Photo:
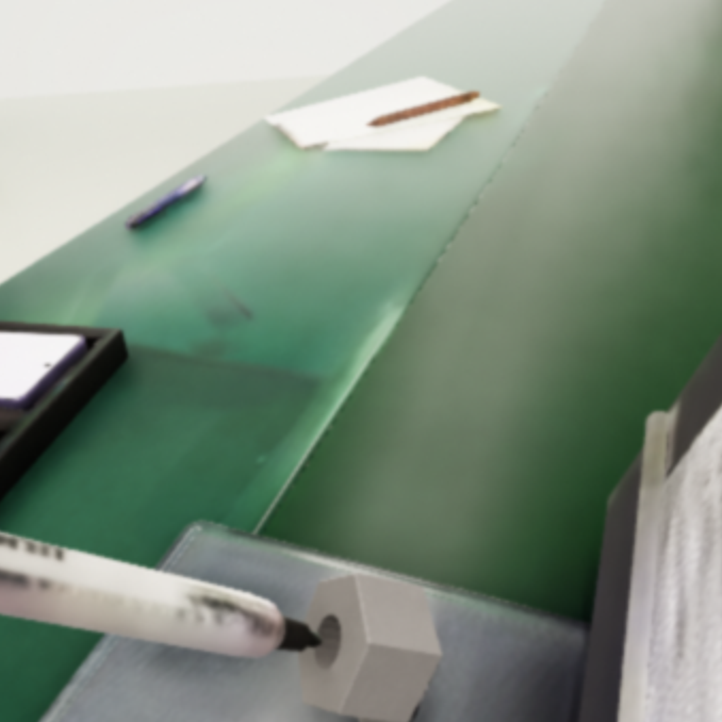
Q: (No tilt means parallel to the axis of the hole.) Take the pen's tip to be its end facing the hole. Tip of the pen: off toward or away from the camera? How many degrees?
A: Away, 13°

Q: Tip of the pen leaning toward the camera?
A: No

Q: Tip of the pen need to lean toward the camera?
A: Yes

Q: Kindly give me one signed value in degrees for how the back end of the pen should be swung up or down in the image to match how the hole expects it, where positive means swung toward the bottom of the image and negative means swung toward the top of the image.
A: +2°

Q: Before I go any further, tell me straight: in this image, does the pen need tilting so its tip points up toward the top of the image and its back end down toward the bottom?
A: Yes

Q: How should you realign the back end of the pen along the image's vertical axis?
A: Tilt it down

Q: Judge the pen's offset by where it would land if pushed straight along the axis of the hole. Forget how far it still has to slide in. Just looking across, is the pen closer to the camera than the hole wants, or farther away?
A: farther away
